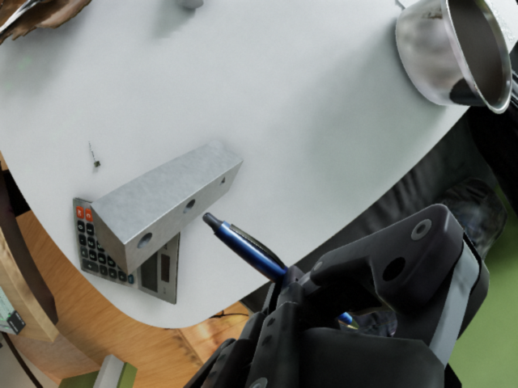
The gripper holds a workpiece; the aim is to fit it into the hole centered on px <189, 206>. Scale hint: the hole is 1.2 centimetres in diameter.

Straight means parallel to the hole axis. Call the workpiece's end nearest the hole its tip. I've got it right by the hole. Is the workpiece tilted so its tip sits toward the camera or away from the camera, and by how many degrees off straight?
Tip toward the camera, 13°
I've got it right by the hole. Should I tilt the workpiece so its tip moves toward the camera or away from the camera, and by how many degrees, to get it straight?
Tip away from the camera, 13°
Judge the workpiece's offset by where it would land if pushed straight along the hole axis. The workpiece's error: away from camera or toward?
Toward the camera.
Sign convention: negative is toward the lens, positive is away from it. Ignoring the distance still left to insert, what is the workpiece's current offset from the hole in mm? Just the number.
-18.9
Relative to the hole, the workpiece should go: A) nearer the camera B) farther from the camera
B
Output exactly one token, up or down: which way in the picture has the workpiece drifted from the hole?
up
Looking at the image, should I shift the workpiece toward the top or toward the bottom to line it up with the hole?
Shift it toward the bottom of the image.
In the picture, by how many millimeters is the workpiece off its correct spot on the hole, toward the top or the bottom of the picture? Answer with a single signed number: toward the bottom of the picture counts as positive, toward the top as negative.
-1.8 mm
